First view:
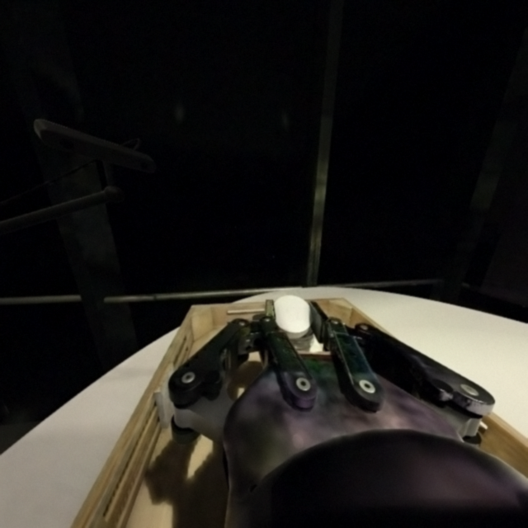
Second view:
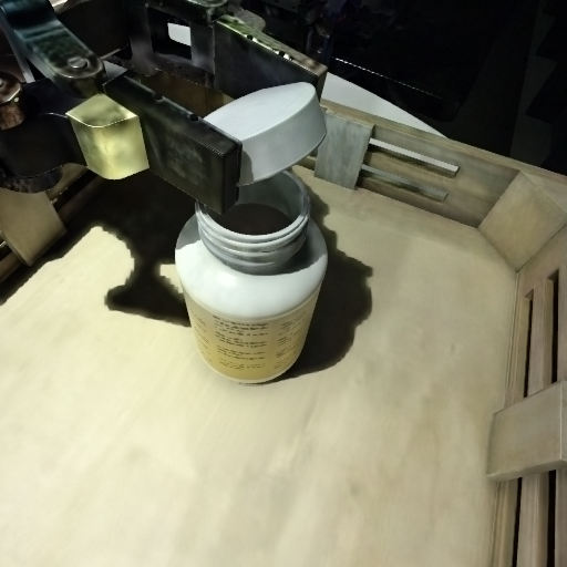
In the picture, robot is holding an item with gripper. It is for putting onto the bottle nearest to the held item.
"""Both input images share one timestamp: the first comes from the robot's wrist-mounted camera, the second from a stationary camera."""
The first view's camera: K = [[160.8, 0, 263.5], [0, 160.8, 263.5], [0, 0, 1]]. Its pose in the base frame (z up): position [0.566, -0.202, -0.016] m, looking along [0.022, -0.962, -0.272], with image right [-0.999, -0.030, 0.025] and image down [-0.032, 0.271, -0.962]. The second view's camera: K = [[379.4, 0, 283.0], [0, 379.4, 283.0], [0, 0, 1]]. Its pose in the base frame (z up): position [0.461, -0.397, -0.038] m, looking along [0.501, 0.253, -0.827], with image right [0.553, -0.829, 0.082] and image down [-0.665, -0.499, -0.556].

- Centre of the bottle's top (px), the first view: [296, 326]
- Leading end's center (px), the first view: [290, 318]
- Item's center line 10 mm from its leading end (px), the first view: [291, 313]
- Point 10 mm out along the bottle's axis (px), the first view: [297, 317]
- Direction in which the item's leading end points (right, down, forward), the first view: [-0.03, 0.72, 0.69]
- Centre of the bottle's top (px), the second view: [254, 197]
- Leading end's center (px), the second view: [262, 150]
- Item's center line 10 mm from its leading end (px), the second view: [250, 118]
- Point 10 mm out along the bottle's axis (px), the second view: [255, 172]
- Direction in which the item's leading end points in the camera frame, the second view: [0.33, 0.71, 0.63]
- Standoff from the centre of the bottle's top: 11 mm
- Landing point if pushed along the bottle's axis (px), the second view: [261, 179]
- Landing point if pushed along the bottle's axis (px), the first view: [289, 327]
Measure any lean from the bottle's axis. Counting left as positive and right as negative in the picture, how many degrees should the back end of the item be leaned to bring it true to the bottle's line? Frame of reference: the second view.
-23°
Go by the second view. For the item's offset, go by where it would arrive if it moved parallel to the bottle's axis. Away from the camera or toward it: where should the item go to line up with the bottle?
Toward it
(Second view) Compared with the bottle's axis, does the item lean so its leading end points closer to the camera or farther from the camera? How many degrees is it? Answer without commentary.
15° closer
